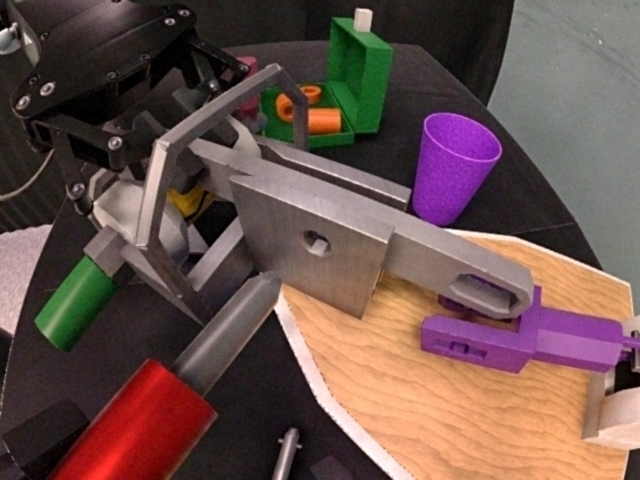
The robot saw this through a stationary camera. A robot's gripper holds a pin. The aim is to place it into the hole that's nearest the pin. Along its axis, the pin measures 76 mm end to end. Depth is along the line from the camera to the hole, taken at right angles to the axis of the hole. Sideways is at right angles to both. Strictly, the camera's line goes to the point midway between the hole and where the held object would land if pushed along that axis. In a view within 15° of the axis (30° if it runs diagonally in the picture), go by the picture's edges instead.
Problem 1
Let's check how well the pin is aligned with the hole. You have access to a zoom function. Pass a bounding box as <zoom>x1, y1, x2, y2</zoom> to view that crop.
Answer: <zoom>90, 80, 400, 390</zoom>
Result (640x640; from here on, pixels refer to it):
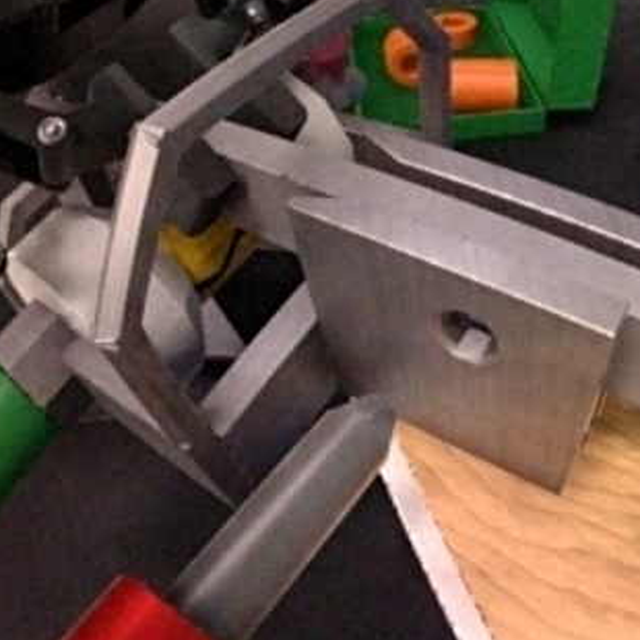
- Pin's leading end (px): (381, 407)
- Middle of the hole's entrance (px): (466, 337)
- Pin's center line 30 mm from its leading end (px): (212, 608)
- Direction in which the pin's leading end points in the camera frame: [0.46, -0.57, 0.68]
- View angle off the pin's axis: 57.8°
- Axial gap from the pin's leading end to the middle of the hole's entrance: 19.3 mm
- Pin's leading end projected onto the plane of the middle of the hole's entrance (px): (461, 294)

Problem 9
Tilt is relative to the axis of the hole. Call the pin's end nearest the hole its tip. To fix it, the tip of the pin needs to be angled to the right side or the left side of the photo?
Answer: It needs to be angled to the left side.

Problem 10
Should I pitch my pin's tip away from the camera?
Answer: No.

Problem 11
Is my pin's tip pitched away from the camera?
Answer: Yes.

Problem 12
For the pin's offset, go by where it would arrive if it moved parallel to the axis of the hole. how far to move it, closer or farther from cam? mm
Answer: farther, 8.4 mm
